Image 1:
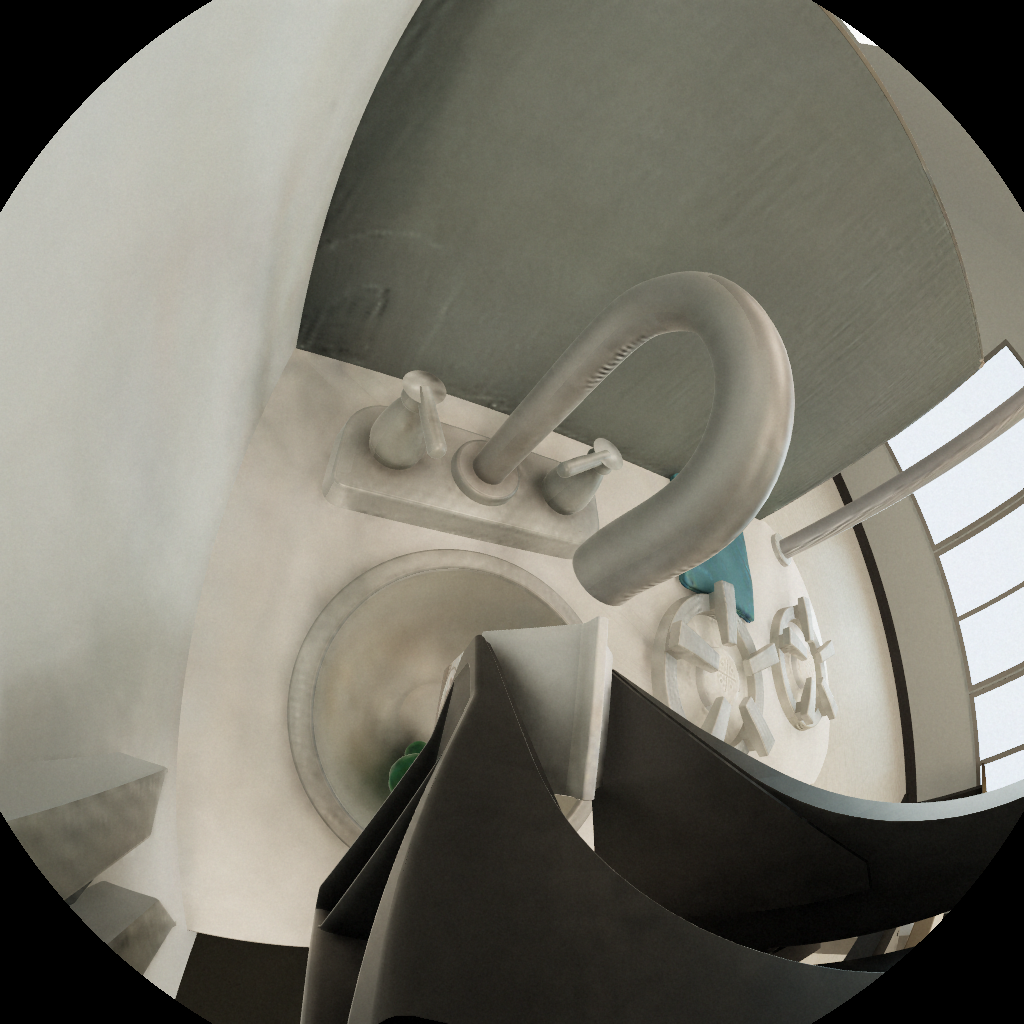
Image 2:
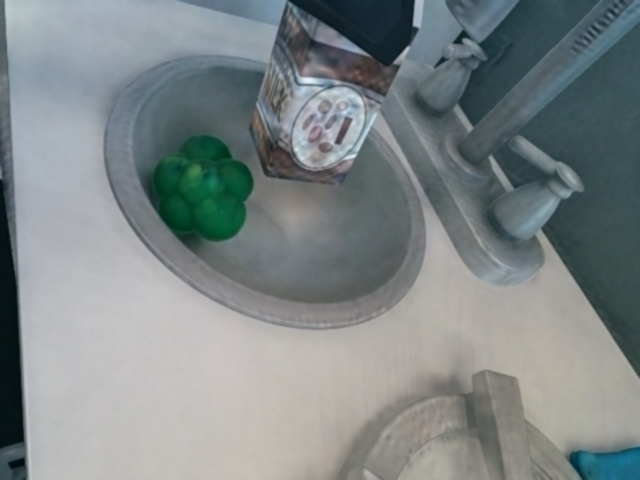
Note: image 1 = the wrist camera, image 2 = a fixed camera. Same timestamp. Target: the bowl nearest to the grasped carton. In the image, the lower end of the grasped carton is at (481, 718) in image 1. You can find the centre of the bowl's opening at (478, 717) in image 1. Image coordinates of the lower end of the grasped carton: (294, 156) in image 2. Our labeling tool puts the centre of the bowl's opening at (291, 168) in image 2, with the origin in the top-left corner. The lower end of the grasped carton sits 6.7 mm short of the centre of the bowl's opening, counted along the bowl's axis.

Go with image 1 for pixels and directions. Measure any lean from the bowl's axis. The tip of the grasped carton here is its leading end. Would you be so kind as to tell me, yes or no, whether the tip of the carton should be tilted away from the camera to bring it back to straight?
No

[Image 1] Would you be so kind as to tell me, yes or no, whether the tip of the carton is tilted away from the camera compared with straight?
Yes

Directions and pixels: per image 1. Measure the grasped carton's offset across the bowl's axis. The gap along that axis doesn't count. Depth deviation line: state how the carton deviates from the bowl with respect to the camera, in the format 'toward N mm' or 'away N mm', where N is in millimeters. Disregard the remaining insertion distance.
toward 1.7 mm

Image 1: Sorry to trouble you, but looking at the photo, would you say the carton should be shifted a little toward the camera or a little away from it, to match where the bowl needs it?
away

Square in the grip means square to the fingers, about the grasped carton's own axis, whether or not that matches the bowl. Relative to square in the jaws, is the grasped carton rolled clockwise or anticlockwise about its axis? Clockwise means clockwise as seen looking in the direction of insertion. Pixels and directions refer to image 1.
Anticlockwise
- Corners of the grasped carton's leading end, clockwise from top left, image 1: (444, 666), (530, 682), (519, 766), (429, 753)
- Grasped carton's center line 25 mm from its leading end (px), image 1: (497, 717)
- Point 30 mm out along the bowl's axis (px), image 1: (513, 714)
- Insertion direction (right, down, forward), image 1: [-0.49, 0.45, 0.75]
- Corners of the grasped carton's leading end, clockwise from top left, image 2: (248, 127), (318, 139), (342, 186), (265, 176)
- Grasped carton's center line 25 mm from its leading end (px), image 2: (313, 108)
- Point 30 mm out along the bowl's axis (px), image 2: (319, 122)
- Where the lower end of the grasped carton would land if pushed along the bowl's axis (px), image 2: (289, 165)
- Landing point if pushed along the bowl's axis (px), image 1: (475, 718)

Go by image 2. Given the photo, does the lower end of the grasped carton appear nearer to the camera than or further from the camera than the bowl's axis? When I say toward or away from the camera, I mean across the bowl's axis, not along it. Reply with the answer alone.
Further
